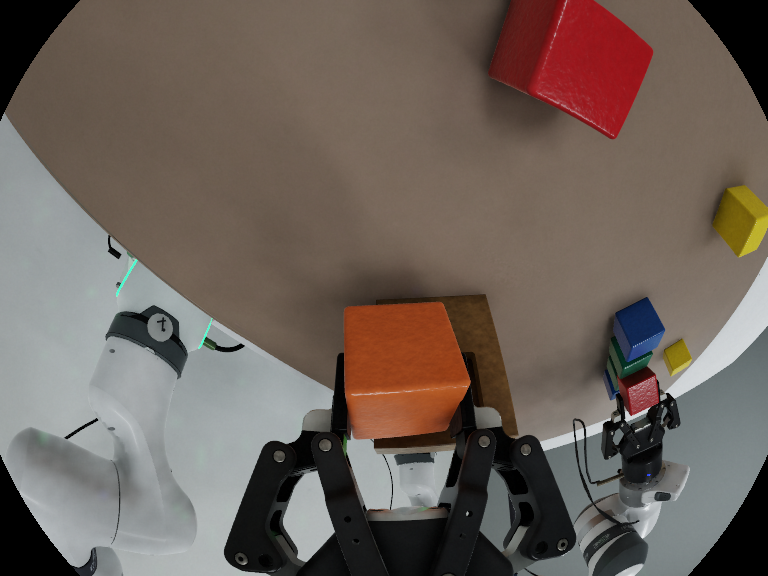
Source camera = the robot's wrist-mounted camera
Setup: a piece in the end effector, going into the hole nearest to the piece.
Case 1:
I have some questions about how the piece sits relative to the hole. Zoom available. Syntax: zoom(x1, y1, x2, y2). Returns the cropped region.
zoom(220, 256, 540, 576)
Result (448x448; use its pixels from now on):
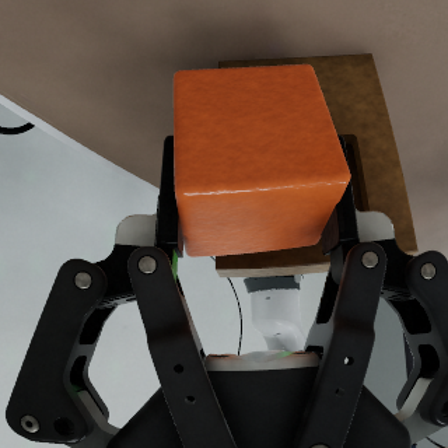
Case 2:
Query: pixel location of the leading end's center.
[245, 197]
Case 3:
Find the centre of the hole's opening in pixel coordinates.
[312, 184]
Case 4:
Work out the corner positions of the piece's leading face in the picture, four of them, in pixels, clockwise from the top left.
[181, 152], [293, 144], [318, 245], [186, 258]
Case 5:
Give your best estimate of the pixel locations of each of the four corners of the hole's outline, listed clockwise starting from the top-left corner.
[256, 140], [356, 133], [372, 229], [260, 239]
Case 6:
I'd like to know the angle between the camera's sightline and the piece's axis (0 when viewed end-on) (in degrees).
29.2°
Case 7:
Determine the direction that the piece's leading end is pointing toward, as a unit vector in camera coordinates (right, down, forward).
[-0.03, 0.77, 0.63]
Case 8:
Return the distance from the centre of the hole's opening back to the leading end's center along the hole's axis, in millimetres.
27.1 mm
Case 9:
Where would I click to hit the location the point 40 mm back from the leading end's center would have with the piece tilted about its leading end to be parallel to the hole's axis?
[240, 153]
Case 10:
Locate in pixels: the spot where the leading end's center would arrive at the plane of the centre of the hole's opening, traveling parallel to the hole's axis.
[247, 217]
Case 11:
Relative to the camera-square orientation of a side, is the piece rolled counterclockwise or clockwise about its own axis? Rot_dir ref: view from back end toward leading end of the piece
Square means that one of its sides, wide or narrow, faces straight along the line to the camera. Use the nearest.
counterclockwise
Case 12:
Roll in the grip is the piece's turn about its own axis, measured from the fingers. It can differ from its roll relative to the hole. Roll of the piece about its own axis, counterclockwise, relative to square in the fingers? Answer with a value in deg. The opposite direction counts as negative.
5.3
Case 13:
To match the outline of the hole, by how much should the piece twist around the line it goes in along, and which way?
Clockwise, 5.9°.
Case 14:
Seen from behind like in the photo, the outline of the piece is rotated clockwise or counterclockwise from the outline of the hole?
counterclockwise
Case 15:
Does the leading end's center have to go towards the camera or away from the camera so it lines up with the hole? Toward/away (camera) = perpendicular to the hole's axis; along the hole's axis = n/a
away
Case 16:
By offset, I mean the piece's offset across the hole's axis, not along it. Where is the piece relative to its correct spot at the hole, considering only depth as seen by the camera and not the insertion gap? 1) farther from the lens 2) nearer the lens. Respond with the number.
2
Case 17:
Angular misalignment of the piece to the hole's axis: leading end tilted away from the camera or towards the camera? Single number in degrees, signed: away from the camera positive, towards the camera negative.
-9.8
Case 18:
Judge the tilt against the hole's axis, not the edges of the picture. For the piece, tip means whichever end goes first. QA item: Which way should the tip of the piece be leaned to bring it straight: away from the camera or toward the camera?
The tip should be leaned 9.8° away from the camera.
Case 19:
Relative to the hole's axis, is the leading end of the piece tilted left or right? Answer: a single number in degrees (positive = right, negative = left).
-3.8
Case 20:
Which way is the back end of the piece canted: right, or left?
It's canted right.
